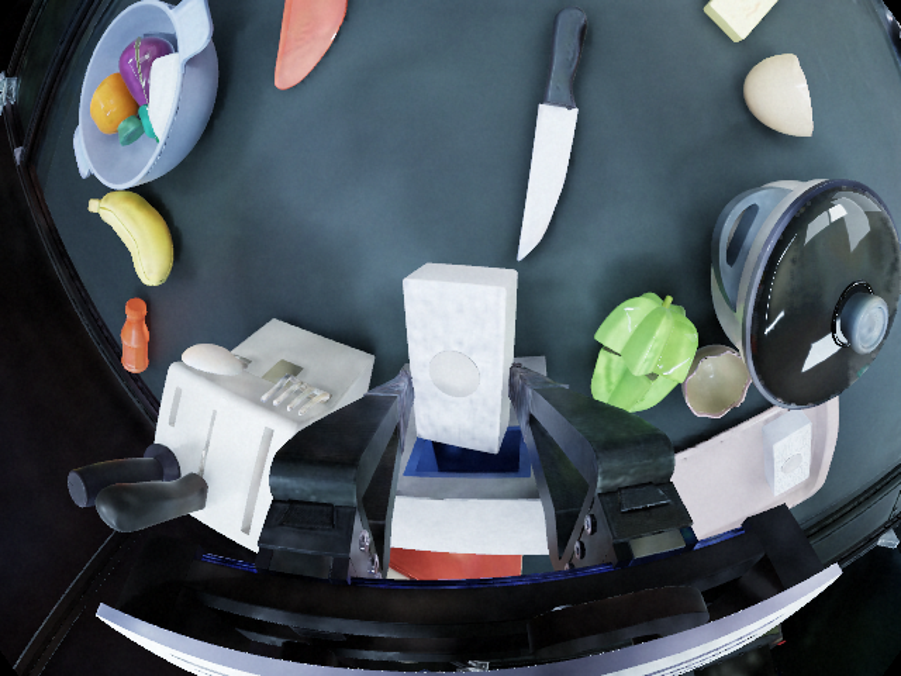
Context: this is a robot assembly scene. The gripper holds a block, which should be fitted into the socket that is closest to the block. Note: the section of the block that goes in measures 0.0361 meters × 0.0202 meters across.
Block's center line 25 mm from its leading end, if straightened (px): [455, 384]

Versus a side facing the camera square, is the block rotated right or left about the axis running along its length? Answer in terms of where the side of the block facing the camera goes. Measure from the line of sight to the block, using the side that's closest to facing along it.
Left

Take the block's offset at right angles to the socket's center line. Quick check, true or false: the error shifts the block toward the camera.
False

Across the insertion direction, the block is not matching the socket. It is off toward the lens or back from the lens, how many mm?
Back from the lens, 11 mm.

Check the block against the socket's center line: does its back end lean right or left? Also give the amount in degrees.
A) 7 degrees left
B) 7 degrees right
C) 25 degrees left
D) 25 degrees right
B

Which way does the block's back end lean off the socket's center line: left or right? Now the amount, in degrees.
7 degrees right

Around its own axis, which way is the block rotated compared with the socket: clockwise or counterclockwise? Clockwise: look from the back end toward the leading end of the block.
Clockwise

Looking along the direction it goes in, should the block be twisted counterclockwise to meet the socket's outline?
Yes.
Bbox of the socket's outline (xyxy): [415, 429, 520, 472]

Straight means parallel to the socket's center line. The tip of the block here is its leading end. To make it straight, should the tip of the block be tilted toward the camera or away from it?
The tip should be tilted 3° toward the camera.
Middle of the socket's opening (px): [470, 450]

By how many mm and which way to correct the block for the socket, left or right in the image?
1 mm right
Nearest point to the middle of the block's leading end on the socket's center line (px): [469, 446]
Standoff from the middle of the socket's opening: 3 mm

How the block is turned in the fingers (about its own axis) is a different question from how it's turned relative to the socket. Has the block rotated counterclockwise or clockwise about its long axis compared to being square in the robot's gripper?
Clockwise
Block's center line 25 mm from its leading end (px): [463, 384]
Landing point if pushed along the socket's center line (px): [464, 435]
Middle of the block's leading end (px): [463, 431]
